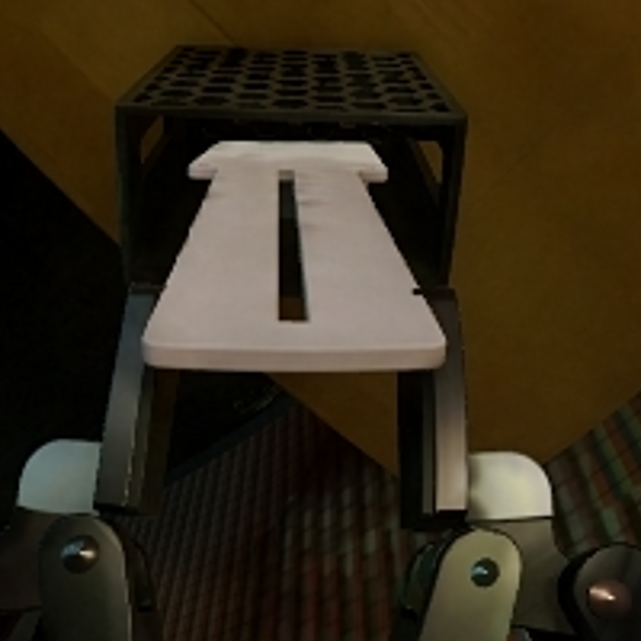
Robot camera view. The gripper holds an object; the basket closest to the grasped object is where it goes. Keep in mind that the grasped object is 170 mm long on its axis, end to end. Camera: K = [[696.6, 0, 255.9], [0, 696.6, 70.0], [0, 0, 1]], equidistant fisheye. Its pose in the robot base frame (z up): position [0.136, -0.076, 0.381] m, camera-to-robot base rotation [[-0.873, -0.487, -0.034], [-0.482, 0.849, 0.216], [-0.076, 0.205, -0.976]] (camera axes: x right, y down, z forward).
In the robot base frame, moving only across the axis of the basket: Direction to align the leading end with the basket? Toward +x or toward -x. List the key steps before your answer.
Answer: Move to the right ≈ -1.6 mm, along [-0.90, -0.43, 0.00]
Move further from the camera ≈ 10.6 mm, along [-0.43, 0.90, 0.00]
x: -1.6 × -0.9 + 10.6 × -0.43 = -3.1 mm
Final answer: -x

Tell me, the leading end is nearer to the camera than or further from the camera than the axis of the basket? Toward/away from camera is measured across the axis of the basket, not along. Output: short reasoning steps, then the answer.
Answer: Leading end at (293, 179), basket at (287, 201)
Gap along the axis ≈ 4.4 mm
Pushed straight in, it lands at (293, 175)
Its miss has a component of 25.9 px nearer to the camera
Scale that way ≈ 2.45 px/mm
Offset = 25.9 / 2.45 = 10.6 mm
Final answer: Nearer

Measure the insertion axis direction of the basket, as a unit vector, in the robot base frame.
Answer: [0.00, 0.00, -1.00]

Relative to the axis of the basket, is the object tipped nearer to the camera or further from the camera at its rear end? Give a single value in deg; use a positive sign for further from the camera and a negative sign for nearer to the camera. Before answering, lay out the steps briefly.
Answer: If it were straight, the object would be seen about 21° from end-on
It's seen about 11° from end-on
Its rear end leans 21 - 11 = 10° nearer to the camera, so its leading end points further from the camera
Final answer: -10

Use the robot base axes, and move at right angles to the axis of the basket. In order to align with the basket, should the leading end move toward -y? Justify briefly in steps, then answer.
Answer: Move to the right ≈ -1.6 mm, along [-0.90, -0.43, 0.00]
Move further from the camera ≈ 10.6 mm, along [-0.43, 0.90, 0.00]
y: -1.6 × -0.43 + 10.6 × 0.9 = 10.2 mm
Final answer: No

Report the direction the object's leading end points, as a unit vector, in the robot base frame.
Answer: [-0.04, 0.17, -0.98]

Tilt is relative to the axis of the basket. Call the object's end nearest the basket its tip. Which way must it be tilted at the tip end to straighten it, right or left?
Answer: right

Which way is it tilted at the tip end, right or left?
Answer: left

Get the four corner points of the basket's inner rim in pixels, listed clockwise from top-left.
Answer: (125, 114), (456, 124), (439, 277), (132, 265)

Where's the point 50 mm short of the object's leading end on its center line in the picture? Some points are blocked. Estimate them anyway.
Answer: (297, 211)

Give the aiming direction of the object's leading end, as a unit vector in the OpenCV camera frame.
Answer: [0.03, -0.04, 1.00]
